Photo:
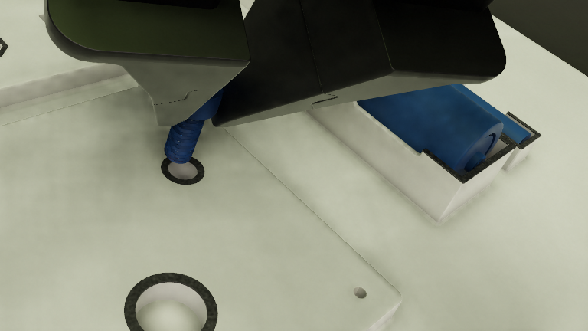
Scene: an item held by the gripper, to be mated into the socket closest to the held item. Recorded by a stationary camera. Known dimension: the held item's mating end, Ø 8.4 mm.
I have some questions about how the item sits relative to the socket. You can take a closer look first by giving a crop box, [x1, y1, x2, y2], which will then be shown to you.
[110, 80, 220, 190]
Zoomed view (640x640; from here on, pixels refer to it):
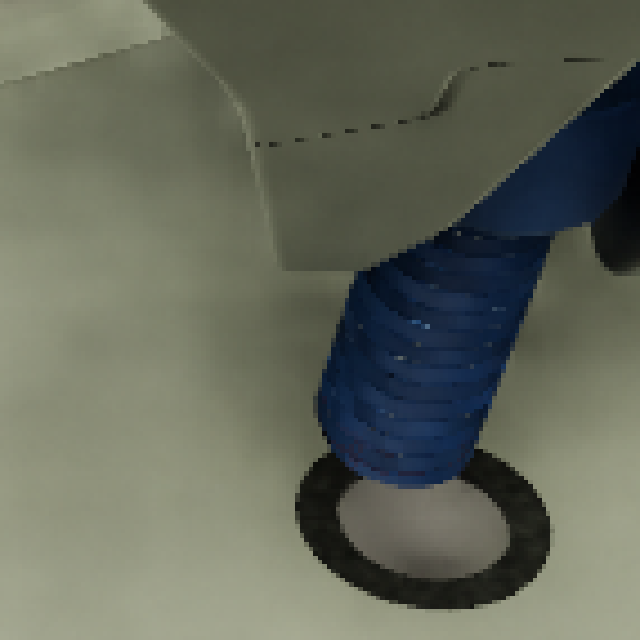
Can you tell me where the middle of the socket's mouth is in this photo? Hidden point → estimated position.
[425, 518]
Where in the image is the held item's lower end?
[395, 426]
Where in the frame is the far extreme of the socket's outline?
[437, 461]
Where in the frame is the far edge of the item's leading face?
[409, 367]
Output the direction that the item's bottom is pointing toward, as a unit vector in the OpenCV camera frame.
[-0.33, 0.63, 0.70]
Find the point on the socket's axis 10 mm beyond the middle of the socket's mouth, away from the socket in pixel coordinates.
[458, 374]
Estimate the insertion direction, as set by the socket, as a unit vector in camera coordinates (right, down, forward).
[-0.28, 0.72, 0.64]
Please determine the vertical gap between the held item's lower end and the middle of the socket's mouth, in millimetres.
5.6
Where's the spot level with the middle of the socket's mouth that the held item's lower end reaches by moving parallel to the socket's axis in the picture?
[377, 505]
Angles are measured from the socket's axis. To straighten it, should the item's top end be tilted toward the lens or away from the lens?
Away from the lens, 6 degrees.
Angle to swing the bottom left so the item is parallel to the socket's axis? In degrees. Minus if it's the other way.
-4
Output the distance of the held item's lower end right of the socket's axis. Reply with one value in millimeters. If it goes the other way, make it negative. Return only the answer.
-2.5
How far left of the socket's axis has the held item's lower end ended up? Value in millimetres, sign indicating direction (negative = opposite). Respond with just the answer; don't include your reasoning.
2.5
